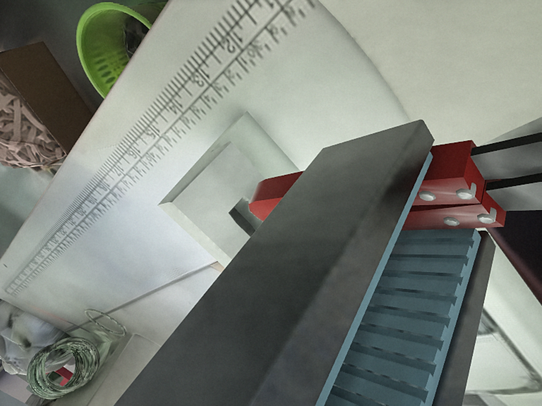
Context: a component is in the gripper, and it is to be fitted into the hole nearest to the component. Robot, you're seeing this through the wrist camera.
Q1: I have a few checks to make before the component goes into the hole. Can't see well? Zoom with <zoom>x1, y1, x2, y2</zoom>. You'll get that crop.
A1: <zoom>160, 70, 480, 390</zoom>
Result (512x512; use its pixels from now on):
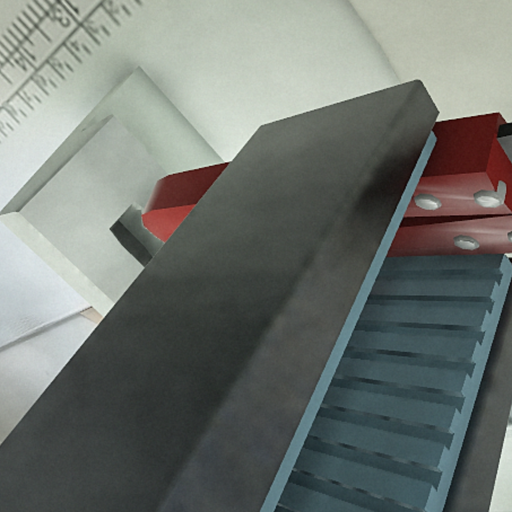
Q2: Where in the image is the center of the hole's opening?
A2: (152, 246)
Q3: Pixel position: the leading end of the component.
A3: (166, 222)
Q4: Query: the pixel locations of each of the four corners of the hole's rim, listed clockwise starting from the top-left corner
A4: (135, 199), (194, 260), (168, 291), (107, 230)
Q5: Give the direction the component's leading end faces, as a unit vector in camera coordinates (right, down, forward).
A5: [-0.60, 0.07, 0.80]
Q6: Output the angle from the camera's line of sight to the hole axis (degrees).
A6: 23.3
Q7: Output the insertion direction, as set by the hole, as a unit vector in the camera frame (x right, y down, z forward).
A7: [-0.43, 0.04, 0.90]
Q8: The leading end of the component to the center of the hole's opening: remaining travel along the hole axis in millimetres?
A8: 11.8 mm
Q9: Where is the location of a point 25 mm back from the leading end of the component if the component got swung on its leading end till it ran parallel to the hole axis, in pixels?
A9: (230, 217)
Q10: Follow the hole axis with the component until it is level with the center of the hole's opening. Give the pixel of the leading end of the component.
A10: (144, 224)
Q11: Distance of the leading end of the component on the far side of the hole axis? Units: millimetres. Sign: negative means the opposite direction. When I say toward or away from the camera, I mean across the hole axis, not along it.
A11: -1.9
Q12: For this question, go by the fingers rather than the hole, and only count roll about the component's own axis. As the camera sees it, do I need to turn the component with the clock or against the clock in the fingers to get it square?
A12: with
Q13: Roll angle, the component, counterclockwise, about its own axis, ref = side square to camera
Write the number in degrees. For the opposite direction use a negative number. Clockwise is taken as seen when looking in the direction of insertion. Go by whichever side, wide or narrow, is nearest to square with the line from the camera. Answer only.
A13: -35.6
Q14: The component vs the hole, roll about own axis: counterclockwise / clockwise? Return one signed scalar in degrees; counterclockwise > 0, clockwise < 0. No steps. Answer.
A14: 13.7
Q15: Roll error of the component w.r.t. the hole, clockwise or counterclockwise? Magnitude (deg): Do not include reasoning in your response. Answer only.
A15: 13.7° counterclockwise
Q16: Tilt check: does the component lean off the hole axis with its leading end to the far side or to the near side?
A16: near side
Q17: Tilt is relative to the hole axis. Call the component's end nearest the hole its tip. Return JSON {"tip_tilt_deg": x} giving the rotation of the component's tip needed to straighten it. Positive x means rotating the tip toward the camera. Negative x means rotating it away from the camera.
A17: {"tip_tilt_deg": -11.4}
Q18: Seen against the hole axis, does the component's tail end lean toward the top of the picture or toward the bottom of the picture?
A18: up
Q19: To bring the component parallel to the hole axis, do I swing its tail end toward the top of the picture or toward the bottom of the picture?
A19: down
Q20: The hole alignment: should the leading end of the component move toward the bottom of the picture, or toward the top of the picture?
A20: down
